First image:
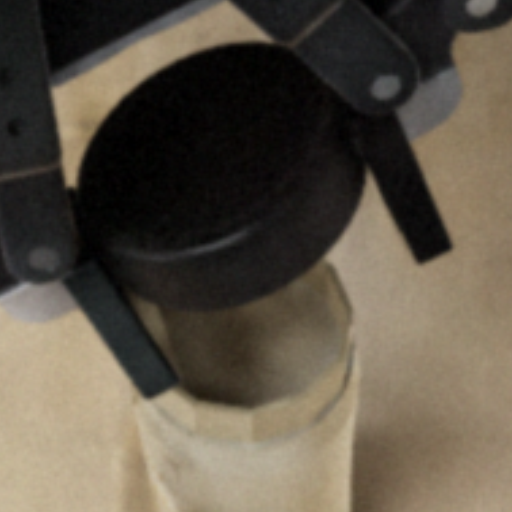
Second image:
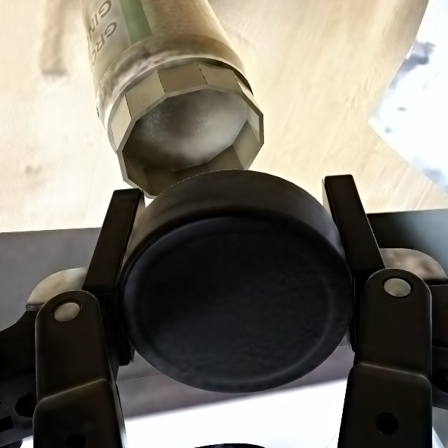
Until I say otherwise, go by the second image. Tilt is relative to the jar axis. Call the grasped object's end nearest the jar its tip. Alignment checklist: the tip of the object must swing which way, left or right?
left

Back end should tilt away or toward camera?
away
